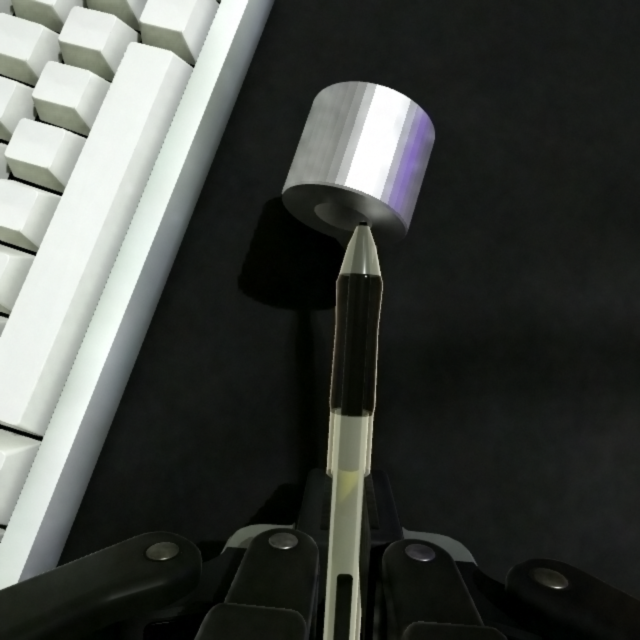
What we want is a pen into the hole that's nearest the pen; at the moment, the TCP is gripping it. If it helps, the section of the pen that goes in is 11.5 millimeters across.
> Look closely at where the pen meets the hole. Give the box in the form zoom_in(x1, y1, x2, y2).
zoom_in(260, 190, 470, 400)
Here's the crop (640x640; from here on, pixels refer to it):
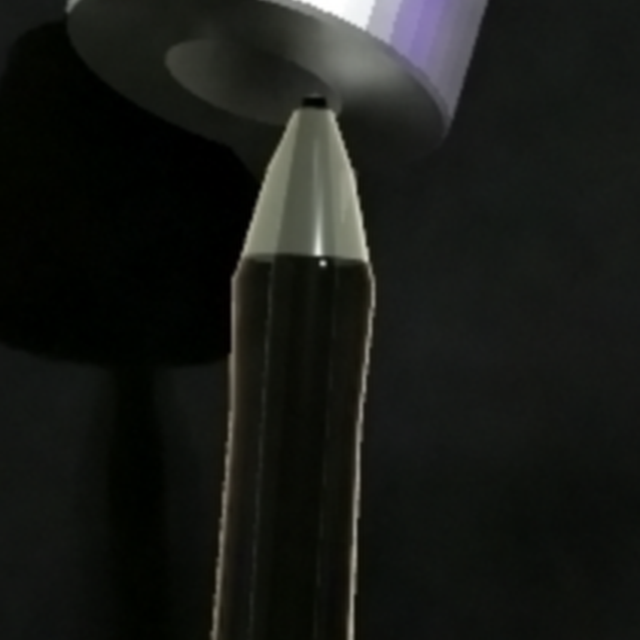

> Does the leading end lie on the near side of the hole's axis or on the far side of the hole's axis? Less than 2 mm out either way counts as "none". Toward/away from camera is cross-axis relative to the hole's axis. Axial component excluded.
near side

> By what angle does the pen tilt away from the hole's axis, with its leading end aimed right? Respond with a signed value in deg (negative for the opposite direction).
-14

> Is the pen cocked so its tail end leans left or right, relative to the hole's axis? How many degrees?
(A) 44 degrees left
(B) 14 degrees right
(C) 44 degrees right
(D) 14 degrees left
B

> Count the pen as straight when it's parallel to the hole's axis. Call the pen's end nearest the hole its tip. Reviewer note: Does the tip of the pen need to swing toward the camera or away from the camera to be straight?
The tip needs to swing 10° away from the camera.

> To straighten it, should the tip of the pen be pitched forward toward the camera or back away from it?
The tip should be pitched back away from the camera.

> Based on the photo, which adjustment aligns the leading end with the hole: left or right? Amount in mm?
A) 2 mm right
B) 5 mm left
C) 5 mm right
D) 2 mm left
B

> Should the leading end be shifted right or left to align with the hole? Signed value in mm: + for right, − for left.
-5

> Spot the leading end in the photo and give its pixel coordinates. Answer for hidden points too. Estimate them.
[314, 93]

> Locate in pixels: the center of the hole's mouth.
[252, 85]

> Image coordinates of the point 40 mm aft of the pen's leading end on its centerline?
[284, 585]

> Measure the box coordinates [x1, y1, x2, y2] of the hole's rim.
[166, 39, 341, 127]

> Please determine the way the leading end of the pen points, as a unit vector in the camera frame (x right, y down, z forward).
[0.06, -1.00, -0.02]

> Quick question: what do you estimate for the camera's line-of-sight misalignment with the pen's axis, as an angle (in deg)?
79 degrees

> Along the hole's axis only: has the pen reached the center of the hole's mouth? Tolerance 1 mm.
yes

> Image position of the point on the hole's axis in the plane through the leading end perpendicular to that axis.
[252, 88]

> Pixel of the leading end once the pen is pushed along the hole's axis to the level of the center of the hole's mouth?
[315, 90]

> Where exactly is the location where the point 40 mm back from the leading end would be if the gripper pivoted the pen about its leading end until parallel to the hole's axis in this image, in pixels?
[166, 567]
